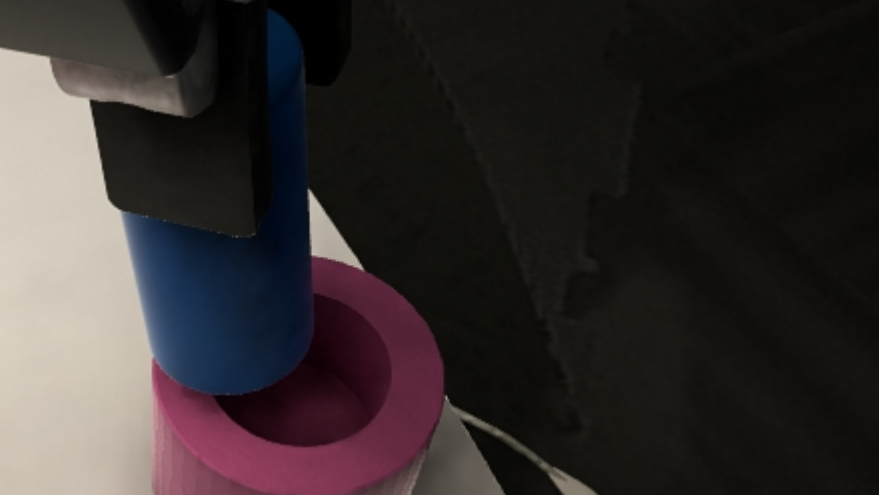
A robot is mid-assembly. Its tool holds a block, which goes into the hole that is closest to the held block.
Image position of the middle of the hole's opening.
(298, 365)
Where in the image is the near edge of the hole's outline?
(288, 445)
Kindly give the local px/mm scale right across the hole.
5.6
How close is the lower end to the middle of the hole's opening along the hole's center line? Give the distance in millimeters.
7.3 mm
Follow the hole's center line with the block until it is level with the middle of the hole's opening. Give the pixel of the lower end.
(228, 353)
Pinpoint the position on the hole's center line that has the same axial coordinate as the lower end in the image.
(302, 342)
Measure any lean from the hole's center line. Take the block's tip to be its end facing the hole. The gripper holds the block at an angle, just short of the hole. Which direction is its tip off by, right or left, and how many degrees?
Right, 8 degrees
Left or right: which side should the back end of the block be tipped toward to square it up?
Right
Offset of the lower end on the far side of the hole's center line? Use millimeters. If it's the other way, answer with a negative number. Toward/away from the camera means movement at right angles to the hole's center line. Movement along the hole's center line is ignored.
0.5
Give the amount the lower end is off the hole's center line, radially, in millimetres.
12.7 mm
